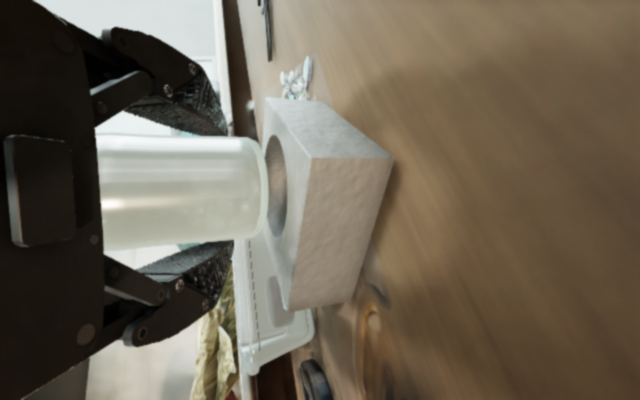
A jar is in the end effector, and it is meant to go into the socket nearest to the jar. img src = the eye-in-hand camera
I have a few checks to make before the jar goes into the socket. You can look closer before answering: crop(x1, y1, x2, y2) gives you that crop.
crop(100, 100, 350, 350)
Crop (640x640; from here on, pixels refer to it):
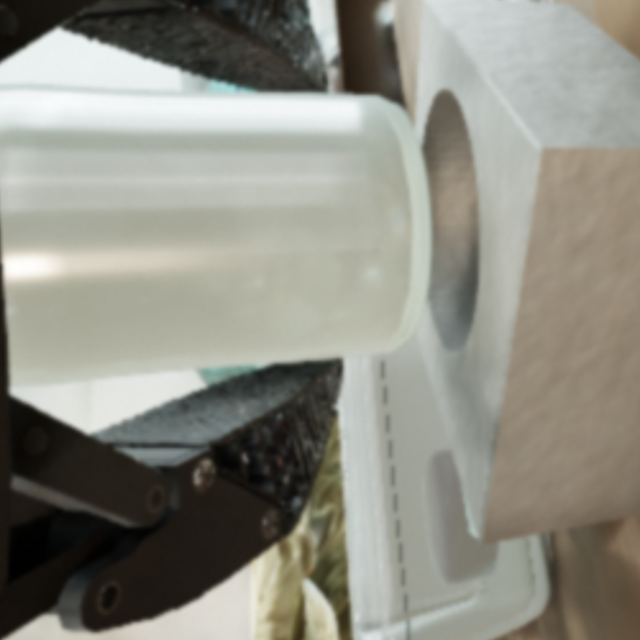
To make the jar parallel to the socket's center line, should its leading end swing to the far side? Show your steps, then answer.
If it were straight, the jar would be seen about 80° from end-on
It's seen about 76° from end-on
Its rear end leans 80 - 76 = 4° to the near side, so its leading end points to the far side
So: No
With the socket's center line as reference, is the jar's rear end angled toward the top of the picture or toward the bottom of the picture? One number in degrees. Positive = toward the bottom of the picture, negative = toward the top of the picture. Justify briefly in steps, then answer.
Leading end at (404, 225)
50 mm back along its center line: (194, 231)
If it were straight, that would be at (195, 231)
The difference has a component of 0.3 px toward the top of the picture
At about 4.2 px/mm, that's 0.3 / 4.2 = 0.1 mm
Its rear end leans asin(0.1 / 50) = 0° that way
So: 0
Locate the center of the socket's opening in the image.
(444, 222)
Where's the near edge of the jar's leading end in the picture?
(436, 224)
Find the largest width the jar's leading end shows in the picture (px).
228 px
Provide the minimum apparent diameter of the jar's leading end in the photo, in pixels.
57 px
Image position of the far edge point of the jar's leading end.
(379, 225)
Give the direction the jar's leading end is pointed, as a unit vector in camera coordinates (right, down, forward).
[0.90, -0.05, 0.43]
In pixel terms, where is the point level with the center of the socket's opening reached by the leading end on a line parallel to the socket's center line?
(436, 224)
